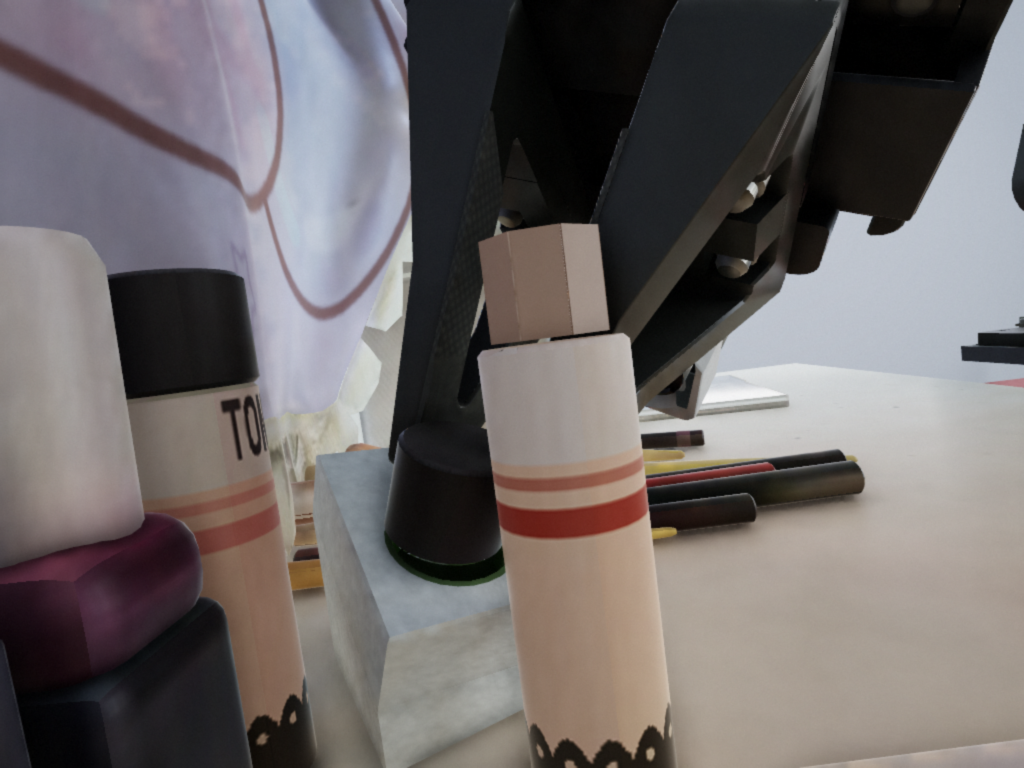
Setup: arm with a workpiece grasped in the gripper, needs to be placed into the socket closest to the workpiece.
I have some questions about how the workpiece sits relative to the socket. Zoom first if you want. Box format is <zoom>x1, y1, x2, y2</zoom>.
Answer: <zoom>320, 410, 570, 660</zoom>
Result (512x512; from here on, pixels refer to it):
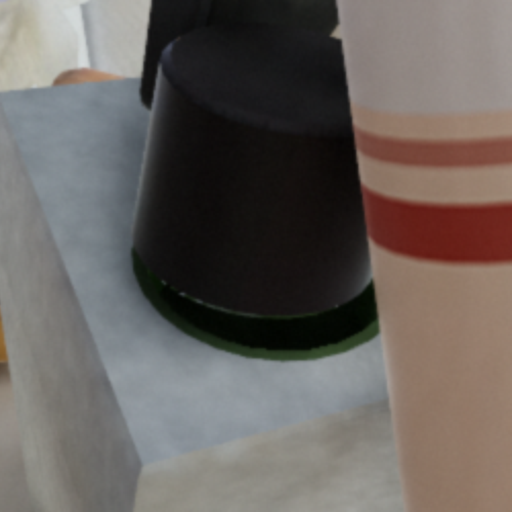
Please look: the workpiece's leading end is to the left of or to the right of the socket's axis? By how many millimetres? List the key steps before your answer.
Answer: Leading end at [253, 249], socket at [272, 257]
Gap along the axis ≈ 1.8 mm
Pushed straight in, it lands at [250, 267]
Its miss has a component of 19.4 px to the left
Scale that way ≈ 12.21 px/mm
Offset = 19.4 / 12.21 = 1.6 mm
Final answer: 1.6 mm left
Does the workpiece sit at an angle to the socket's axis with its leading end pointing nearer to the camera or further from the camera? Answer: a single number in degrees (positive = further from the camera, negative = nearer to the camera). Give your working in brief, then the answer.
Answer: If it were straight, the workpiece would be seen about 51° from end-on
It's seen about 59° from end-on
Its back end leans 59 - 51 = 8° further from the camera, so its leading end points nearer to the camera
Final answer: -8
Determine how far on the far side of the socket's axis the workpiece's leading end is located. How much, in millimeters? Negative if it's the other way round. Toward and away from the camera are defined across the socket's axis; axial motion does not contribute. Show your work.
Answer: Leading end at [253, 249], socket at [272, 257]
Gap along the axis ≈ 1.8 mm
Pushed straight in, it lands at [250, 267]
Its miss has a component of 12.8 px nearer to the camera
Scale that way ≈ 8.13 px/mm
Offset = 12.8 / 8.13 = 1.6 mm
Final answer: -1.6
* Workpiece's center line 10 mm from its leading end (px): [276, 138]
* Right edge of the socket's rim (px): [395, 278]
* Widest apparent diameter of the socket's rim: 251 px
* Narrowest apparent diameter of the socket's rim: 166 px
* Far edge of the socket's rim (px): [285, 183]
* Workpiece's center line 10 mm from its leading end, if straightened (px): [272, 147]
